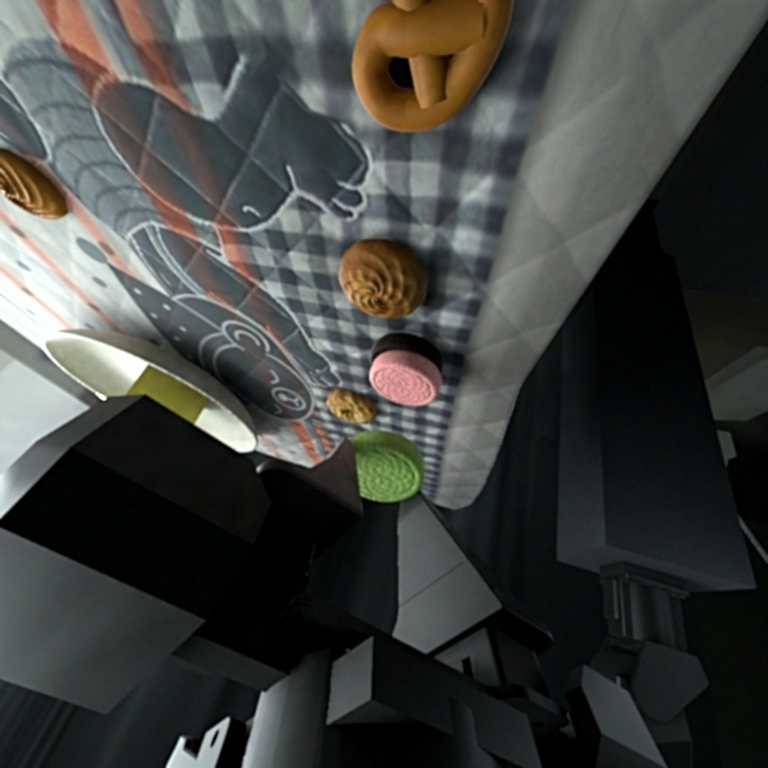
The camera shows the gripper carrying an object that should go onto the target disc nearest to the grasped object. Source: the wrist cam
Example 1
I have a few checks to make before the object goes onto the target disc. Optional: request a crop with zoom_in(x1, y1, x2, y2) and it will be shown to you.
zoom_in(300, 290, 510, 500)
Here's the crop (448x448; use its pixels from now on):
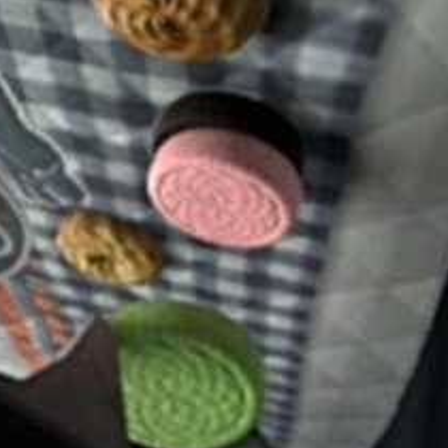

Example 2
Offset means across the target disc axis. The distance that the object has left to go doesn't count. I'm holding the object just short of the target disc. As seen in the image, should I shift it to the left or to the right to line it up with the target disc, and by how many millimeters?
To the left, 1.9 mm

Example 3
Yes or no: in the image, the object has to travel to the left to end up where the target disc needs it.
Yes

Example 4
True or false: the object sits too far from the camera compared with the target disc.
True

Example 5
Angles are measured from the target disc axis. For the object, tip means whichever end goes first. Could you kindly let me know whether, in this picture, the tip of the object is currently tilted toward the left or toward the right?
The tip is tilted toward the left.

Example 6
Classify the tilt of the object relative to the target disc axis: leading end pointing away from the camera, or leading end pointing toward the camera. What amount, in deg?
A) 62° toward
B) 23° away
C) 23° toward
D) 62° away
B

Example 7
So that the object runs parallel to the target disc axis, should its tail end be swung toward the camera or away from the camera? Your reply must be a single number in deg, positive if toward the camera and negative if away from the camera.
-23

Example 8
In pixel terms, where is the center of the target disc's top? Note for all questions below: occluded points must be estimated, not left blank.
(219, 208)

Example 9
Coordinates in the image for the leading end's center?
(178, 362)

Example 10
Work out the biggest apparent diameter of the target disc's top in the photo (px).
149 px

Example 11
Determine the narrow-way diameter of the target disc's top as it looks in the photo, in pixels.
78 px

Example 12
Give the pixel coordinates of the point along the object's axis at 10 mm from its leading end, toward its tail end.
(171, 396)

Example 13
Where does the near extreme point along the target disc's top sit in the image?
(232, 167)

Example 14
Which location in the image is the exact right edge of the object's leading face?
(262, 386)

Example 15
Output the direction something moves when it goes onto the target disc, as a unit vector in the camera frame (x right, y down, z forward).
[0.29, -0.80, 0.52]

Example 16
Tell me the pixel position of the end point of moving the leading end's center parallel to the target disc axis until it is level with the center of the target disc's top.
(222, 222)

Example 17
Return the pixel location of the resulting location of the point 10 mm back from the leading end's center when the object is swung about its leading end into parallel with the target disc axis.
(165, 403)
